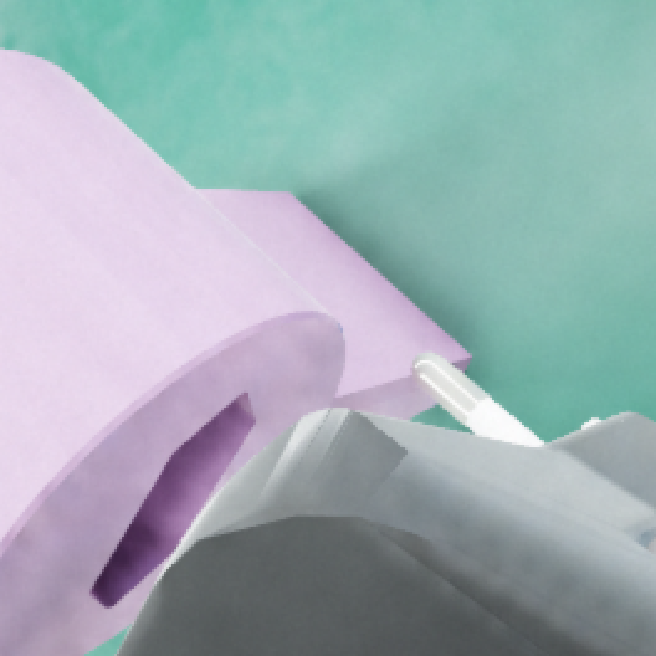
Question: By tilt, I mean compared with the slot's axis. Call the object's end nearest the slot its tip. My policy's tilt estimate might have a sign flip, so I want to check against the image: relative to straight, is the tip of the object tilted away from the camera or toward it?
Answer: The tip is tilted away from the camera.
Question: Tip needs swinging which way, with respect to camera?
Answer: Toward the camera.
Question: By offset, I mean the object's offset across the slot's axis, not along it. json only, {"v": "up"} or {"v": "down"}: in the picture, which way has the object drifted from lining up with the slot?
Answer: {"v": "up"}
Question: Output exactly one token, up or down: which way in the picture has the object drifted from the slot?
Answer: up
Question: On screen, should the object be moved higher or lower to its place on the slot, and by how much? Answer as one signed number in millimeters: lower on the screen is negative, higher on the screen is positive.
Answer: -22.9 mm
